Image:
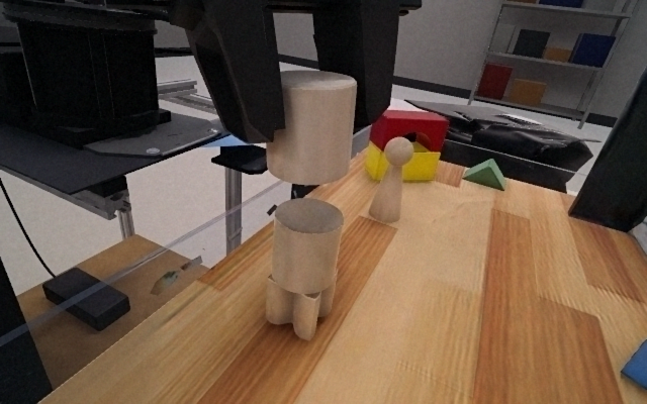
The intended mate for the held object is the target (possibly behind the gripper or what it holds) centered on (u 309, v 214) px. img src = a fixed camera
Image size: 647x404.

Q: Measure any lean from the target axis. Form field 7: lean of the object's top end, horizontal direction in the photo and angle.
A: Left, 4°
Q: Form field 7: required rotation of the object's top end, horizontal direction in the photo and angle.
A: Right, 4°
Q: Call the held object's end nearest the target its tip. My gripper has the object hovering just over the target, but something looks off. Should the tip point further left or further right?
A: Further left.
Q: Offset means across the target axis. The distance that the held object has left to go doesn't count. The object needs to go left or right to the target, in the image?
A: Right
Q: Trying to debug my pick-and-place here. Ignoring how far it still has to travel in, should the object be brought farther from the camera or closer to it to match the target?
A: Farther
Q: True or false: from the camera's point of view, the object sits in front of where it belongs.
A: True
